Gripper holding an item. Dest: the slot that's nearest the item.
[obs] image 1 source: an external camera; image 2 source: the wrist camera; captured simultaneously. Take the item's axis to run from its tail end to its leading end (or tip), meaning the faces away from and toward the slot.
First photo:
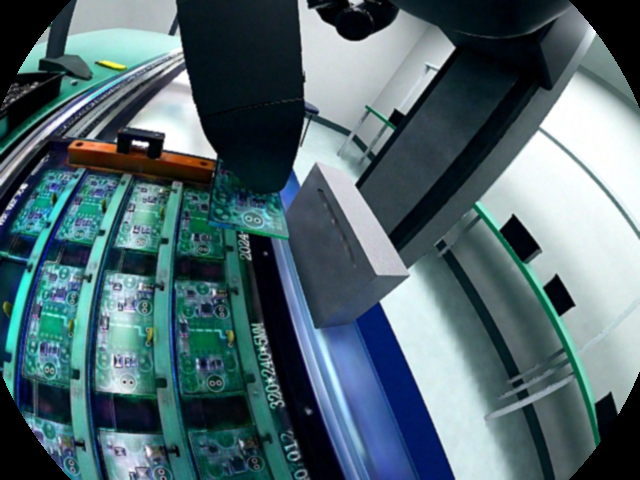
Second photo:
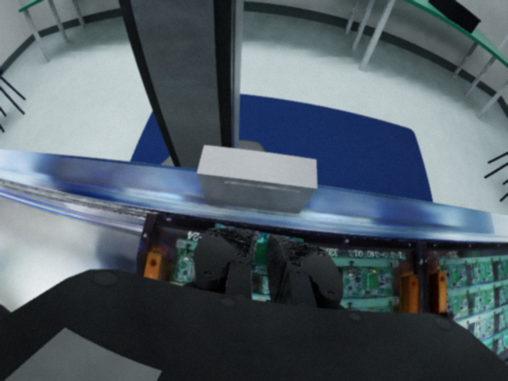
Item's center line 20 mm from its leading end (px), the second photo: (255, 258)
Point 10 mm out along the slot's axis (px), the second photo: (261, 196)

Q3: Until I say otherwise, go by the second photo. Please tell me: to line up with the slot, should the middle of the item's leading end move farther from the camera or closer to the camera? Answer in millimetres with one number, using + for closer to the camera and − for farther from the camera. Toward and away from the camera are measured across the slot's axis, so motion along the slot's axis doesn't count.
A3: -14.6

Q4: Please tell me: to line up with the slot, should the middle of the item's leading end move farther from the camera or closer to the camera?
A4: Farther
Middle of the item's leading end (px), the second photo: (260, 231)
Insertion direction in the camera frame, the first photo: [0.82, 0.11, 0.56]
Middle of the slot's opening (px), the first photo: (335, 221)
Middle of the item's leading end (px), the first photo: (278, 187)

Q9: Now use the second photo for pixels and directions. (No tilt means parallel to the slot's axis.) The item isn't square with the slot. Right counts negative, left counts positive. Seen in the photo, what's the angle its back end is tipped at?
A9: 4°

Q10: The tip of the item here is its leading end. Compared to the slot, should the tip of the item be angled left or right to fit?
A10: Left.
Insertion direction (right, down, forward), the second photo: [0.11, -0.89, 0.44]
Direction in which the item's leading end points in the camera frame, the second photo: [0.17, -0.88, 0.45]
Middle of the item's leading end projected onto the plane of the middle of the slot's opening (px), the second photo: (265, 178)
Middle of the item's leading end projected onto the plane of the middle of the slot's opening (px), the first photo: (348, 204)
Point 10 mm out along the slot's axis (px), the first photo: (322, 218)
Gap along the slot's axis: 44.9 mm
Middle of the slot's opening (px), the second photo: (262, 186)

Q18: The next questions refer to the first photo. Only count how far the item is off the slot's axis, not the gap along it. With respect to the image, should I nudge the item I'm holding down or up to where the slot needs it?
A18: down

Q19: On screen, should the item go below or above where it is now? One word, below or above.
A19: below

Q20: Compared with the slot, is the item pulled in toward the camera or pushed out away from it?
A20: Pulled in
